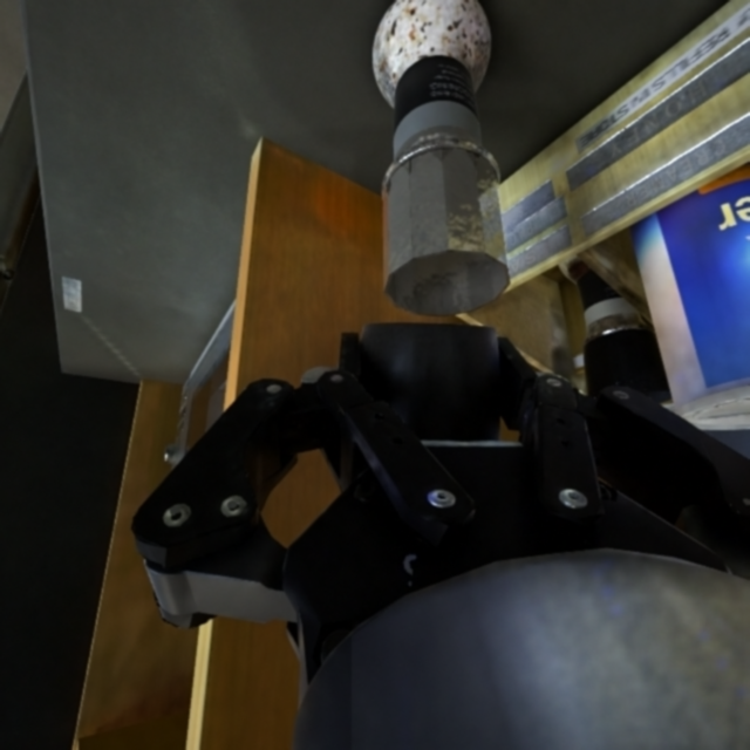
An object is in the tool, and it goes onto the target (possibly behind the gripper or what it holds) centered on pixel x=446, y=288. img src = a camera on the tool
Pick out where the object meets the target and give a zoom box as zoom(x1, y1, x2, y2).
zoom(250, 200, 570, 520)
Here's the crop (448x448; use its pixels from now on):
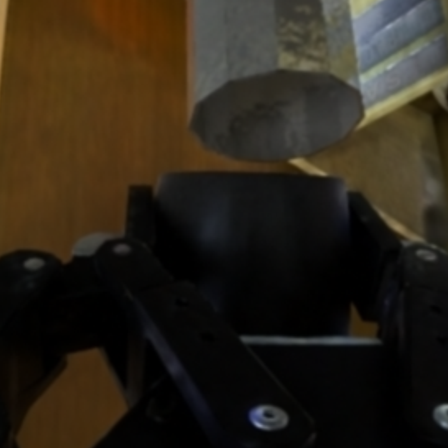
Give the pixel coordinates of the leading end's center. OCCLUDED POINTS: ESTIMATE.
(250, 175)
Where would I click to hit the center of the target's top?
(275, 123)
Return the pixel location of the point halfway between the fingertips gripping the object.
(238, 214)
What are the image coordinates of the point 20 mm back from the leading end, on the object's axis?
(247, 247)
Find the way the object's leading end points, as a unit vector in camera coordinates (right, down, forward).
[0.03, -1.00, -0.08]
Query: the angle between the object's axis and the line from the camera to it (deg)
87.7
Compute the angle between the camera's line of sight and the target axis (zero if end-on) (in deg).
59.3
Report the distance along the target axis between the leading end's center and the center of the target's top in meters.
0.0164 m
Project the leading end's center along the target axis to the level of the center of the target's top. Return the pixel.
(246, 124)
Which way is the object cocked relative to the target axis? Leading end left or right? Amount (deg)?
6.4° right
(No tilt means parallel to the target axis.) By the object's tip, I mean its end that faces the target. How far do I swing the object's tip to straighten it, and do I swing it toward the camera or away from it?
23.5°, away from the camera
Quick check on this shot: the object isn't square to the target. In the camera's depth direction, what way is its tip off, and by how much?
Toward the camera, 23.5°
